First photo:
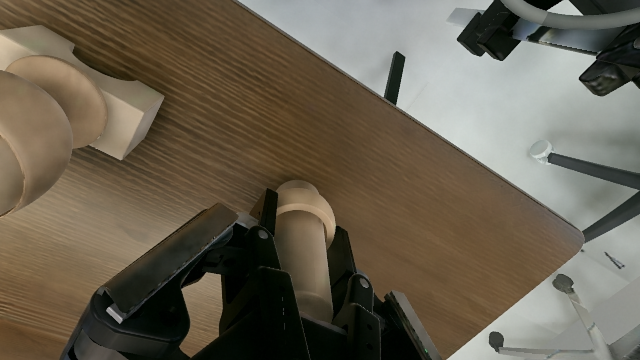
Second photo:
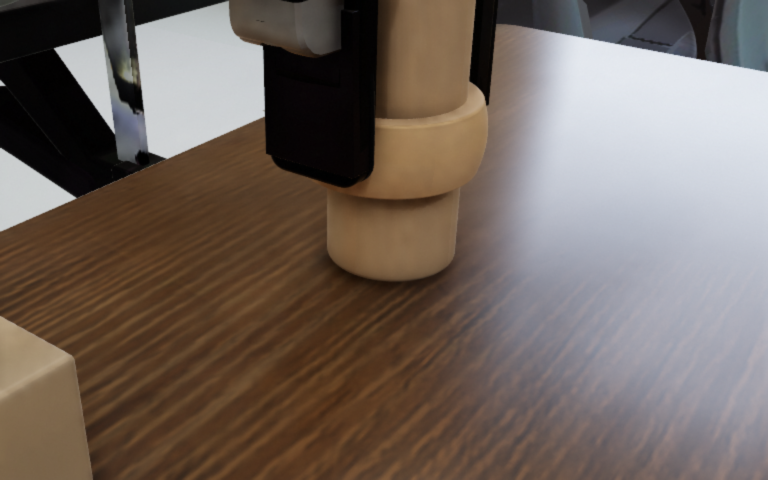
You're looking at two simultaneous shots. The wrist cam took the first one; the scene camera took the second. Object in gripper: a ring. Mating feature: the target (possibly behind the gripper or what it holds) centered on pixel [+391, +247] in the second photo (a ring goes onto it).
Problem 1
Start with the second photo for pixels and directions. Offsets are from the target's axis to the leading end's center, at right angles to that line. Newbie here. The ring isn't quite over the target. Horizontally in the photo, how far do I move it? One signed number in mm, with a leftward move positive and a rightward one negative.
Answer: -1.9 mm
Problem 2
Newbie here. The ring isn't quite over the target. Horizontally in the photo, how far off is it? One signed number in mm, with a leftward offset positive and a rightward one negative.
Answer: +1.9 mm
